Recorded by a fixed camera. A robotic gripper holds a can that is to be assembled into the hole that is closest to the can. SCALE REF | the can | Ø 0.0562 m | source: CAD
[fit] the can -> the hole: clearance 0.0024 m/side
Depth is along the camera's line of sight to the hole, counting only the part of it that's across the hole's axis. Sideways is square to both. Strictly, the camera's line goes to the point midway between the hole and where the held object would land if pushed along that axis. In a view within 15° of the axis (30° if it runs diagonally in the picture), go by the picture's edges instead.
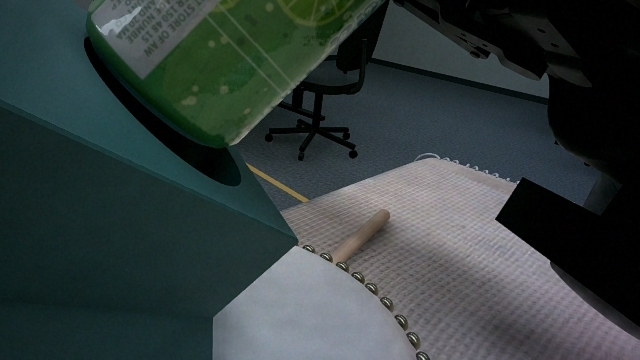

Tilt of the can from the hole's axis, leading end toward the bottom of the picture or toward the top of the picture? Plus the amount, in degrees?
down, 1°
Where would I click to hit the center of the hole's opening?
[172, 113]
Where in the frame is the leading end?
[157, 92]
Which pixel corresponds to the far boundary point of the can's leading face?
[169, 83]
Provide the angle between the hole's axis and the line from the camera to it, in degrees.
77°
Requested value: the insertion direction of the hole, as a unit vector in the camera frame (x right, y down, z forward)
[-0.74, 0.66, 0.09]
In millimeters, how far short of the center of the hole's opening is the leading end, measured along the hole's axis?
1 mm
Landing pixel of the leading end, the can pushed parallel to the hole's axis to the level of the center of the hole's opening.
[154, 94]
